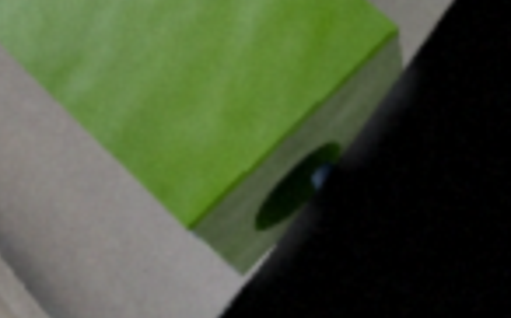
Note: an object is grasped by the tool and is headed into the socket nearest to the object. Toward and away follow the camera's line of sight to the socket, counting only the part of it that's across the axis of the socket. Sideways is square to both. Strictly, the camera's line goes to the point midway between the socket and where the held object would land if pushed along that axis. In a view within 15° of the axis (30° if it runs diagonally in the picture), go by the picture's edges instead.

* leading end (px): (321, 170)
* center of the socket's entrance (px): (298, 186)
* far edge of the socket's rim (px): (311, 196)
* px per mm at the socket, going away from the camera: 2.3
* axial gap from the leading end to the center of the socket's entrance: 3.0 mm
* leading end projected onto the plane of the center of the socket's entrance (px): (303, 154)
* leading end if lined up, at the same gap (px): (315, 201)
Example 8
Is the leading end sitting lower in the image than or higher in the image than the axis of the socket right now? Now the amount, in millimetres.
higher, 3.2 mm
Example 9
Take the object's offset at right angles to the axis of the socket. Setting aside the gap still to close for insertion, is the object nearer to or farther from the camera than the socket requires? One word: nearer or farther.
nearer
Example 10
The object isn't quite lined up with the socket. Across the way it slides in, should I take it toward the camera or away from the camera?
away
